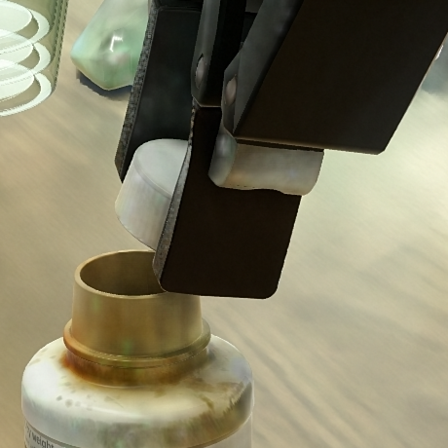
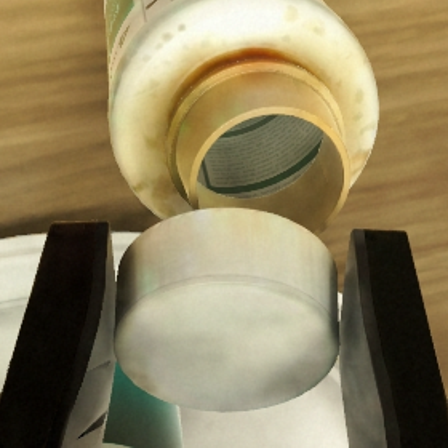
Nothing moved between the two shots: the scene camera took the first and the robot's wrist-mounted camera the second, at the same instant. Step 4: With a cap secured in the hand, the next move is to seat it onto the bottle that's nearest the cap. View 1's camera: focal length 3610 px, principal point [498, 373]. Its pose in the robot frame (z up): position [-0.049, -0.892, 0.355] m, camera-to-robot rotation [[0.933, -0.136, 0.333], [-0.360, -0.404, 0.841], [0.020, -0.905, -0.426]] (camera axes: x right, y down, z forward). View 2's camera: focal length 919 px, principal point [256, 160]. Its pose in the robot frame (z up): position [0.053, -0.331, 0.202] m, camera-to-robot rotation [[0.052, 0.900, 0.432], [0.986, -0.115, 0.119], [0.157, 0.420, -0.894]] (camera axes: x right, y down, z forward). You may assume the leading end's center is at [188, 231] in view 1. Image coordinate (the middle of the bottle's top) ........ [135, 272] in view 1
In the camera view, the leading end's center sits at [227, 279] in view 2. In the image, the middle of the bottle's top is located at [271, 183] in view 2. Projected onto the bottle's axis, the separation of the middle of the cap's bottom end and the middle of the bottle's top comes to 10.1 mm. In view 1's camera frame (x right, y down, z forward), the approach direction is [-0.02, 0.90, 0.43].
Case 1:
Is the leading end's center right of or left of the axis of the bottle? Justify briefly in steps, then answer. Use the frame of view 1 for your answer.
Leading end at [188, 231], bottle at [135, 272]
Gap along the axis ≈ 10.1 mm
Pushed straight on, it lands at [189, 283]
Its miss has a component of 53.2 px right
Scale that way ≈ 5.59 px/mm
Offset = 53.2 / 5.59 = 9.5 mm
So: Right
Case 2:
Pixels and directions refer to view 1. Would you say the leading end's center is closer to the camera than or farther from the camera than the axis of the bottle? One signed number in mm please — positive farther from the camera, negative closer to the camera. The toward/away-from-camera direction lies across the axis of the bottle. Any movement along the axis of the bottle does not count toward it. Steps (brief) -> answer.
View 1: leading end at [188, 231], bottle at [135, 272]
View 2: leading end at [227, 279], bottle at [271, 183]
Let g be the gap along the axis, d the offset away from view 1's camera, and s the offset to the right in view 1
s ≈ 9.5 mm
In view 1 it looks 7.1 mm out along the axis: 0.92 g + 0.4 d = 7.1
In view 2 it looks -9.6 mm across the axis (right is positive): 0.85 d - 0.53 s = -9.6
Solving: g = 10.1 mm, d = -5.4 mm
So: -5.4
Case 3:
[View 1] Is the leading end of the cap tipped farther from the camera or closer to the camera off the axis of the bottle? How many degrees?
Farther, 4°
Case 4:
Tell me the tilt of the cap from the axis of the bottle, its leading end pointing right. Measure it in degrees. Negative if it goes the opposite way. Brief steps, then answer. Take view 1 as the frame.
Leading end at [188, 231]
10 mm back along its center line: [205, 183]
If it were straight, that would be at [187, 179]
The difference has a component of 18.1 px right
At about 5.68 px/mm, that's 18.1 / 5.68 = 3.2 mm
Its rear end leans asin(3.2 / 10) = 19° that way, so its leading end points left
So: -19
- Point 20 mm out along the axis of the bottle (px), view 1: [133, 169]
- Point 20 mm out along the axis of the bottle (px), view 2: [301, 260]
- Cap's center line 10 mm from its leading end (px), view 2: [227, 344]
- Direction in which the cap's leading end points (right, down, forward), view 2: [-0.02, -0.68, 0.74]
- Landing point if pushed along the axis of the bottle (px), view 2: [218, 240]
